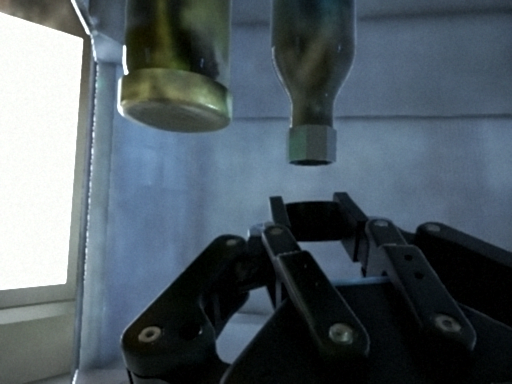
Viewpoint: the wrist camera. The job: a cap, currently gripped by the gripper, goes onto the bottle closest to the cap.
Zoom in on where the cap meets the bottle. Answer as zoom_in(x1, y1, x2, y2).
zoom_in(260, 140, 380, 260)
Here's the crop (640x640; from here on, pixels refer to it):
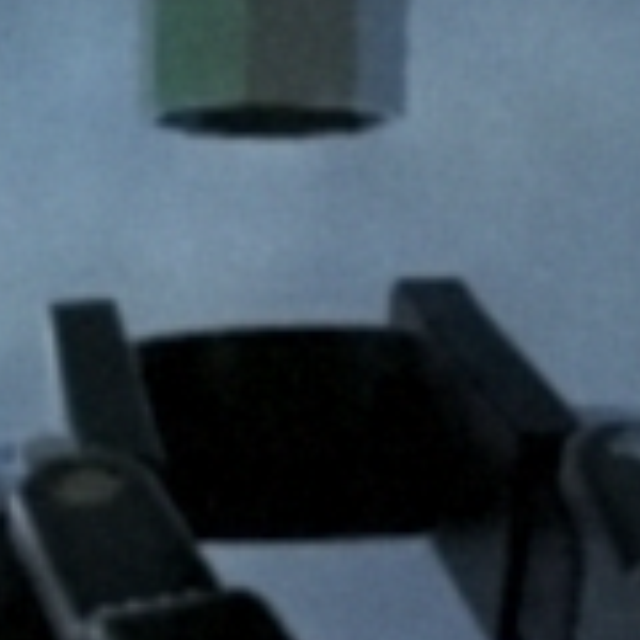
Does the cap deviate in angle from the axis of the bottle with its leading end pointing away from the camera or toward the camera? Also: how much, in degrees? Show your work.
If it were straight, the cap would be seen about 89° from end-on
It's seen about 85° from end-on
Its tail end leans 89 - 85 = 4° toward the camera, so its leading end points away from the camera
So: Away, 4 degrees
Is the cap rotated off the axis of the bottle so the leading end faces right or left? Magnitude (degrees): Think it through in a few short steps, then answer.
Leading end at [268, 338]
20 mm back along its center line: [279, 540]
If it were straight, that would be at [266, 539]
The difference has a component of 13.5 px right
At about 10.27 px/mm, that's 13.5 / 10.27 = 1.3 mm
Its tail end leans asin(1.3 / 20) = 4° that way, so its leading end points left
So: Left, 4 degrees
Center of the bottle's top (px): [267, 122]
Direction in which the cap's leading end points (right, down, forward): [-0.03, -0.99, 0.13]
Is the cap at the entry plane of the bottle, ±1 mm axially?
No
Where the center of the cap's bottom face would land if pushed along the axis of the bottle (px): [270, 134]
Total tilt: 5 degrees
